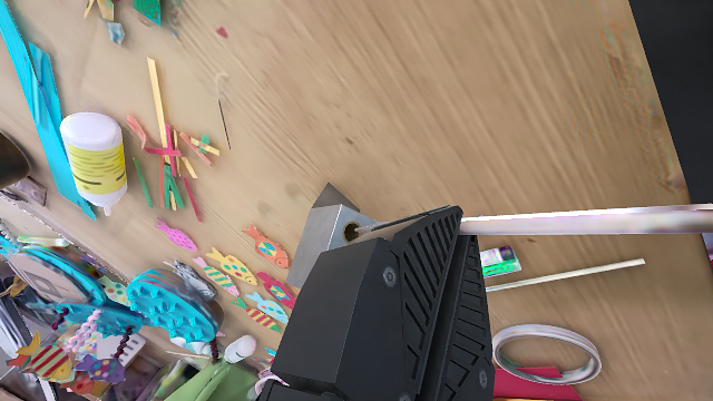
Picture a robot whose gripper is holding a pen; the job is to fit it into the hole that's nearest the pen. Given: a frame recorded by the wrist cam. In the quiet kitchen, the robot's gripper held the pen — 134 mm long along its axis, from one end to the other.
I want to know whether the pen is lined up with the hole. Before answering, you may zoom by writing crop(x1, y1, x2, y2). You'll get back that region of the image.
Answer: crop(300, 170, 420, 290)
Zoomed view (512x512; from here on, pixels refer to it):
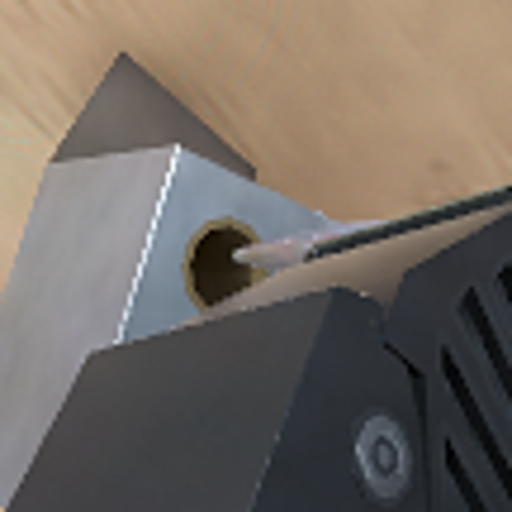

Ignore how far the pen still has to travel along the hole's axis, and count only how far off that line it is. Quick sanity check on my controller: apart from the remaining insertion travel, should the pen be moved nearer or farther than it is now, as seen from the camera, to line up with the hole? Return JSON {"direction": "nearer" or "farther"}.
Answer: {"direction": "farther"}

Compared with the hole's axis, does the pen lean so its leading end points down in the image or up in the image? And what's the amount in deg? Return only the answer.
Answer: 1 degree down

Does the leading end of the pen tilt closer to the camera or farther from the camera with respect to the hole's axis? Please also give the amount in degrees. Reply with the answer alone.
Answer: 0 degrees
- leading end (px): (240, 255)
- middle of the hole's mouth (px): (226, 269)
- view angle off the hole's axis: 33 degrees
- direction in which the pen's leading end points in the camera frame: [-0.56, 0.10, 0.82]
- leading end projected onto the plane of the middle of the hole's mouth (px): (215, 255)
